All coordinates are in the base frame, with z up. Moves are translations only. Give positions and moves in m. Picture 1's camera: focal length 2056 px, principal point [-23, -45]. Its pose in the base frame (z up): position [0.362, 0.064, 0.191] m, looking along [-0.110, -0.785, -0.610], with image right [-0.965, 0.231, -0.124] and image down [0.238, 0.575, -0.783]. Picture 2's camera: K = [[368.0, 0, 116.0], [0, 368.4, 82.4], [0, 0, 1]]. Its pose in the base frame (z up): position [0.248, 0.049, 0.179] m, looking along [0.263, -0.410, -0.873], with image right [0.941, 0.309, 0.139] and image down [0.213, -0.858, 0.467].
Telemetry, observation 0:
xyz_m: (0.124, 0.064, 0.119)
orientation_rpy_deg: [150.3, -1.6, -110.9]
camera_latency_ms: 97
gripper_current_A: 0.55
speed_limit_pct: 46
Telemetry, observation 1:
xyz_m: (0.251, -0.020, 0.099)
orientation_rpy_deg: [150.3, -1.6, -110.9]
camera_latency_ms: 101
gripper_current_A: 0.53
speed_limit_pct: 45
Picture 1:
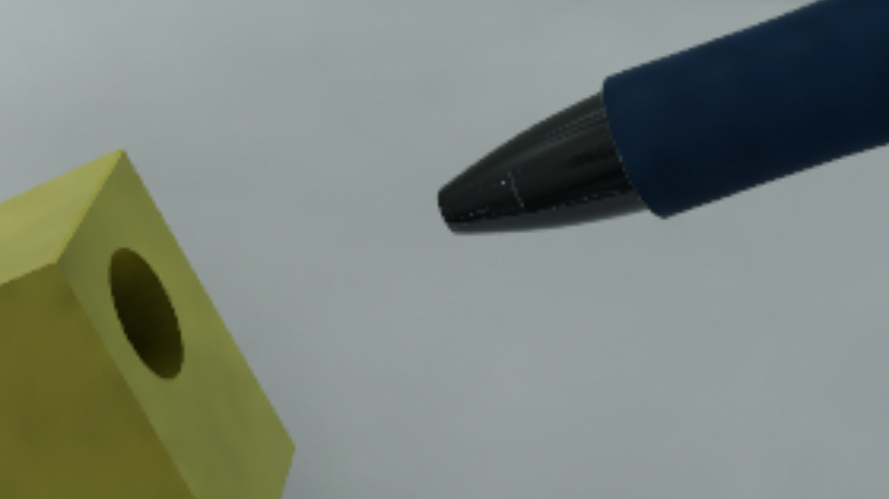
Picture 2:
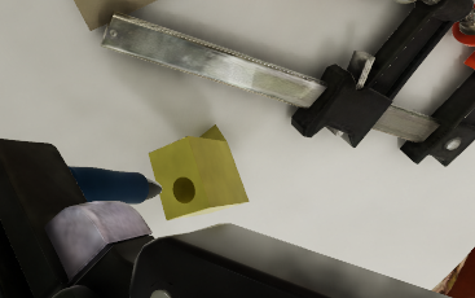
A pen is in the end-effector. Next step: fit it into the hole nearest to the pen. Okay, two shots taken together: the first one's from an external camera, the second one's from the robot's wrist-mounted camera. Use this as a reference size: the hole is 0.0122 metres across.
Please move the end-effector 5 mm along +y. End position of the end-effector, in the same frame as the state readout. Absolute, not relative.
(0.251, -0.015, 0.099)
